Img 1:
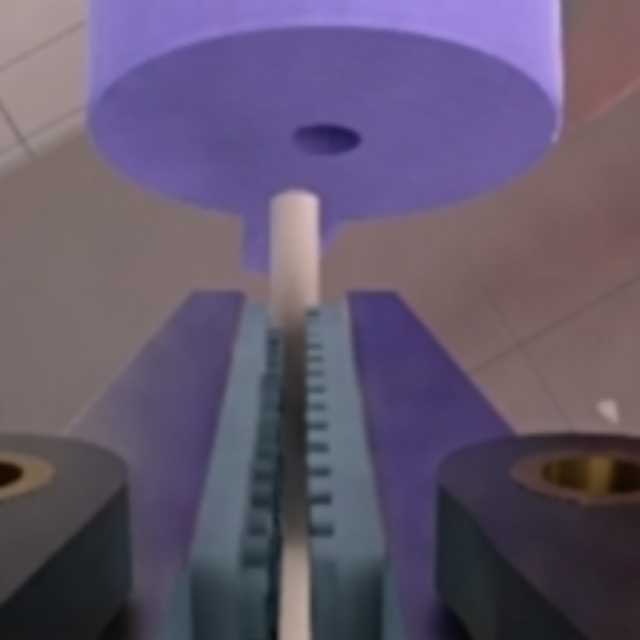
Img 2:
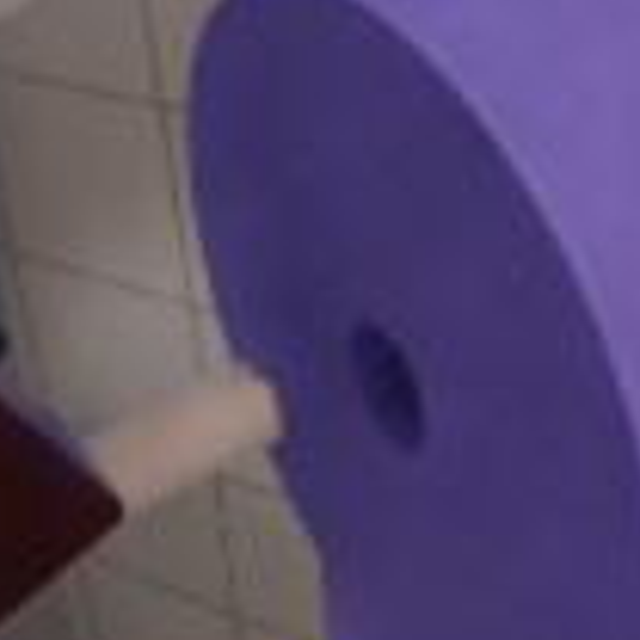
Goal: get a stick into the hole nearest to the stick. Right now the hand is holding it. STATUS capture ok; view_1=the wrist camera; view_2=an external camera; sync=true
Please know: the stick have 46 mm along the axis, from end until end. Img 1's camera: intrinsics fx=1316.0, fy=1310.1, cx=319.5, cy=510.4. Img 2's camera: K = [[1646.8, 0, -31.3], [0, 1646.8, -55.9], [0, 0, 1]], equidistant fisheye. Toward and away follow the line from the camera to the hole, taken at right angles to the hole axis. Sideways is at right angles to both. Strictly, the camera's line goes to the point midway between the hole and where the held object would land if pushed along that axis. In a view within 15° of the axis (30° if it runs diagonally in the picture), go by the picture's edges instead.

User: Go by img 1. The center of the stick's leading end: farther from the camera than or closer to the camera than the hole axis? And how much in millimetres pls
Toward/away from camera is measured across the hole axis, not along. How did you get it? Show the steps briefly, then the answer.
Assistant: Img 1: leading end at (294, 194), hole at (323, 140)
Img 2: leading end at (266, 398), hole at (385, 387)
Let g be the gap along the axis, d the offset away from img 1's camera, and s the offset to the right in img 1
s ≈ -2.6 mm
In img 1 it looks 4.7 mm out along the axis: 0.92 g + 0.4 d = 4.7
In img 2 it looks -1.9 mm across the axis (down is positive): 0.7 d + 0.71 s = -1.9
Solving: g = 5.1 mm, d = -0.1 mm
So: closer, 0.1 mm
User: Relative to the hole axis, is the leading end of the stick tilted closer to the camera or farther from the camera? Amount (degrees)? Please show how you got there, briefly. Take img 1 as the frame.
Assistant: Leading end at (294, 194)
30 mm back along its center line: (296, 526)
If it were straight, that would be at (295, 524)
The difference has a component of 4.0 px farther from the camera
At about 1.41 px/mm, that's 4.0 / 1.41 = 2.8 mm
Its rear end leans asin(2.8 / 30) = 5° that way, so its leading end points closer to the camera
So: closer, 5°
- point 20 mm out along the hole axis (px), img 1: (324, 354)
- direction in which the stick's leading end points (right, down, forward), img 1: [-0.01, -1.00, 0.04]
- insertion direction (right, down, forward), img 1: [-0.01, -0.99, 0.13]
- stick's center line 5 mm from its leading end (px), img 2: (175, 444)
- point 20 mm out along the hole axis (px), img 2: (2, 549)
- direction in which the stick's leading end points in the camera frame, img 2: [0.90, -0.38, 0.21]
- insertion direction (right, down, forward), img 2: [0.92, -0.29, 0.25]
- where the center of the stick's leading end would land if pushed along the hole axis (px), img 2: (357, 358)
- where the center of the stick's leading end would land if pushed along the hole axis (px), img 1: (294, 140)
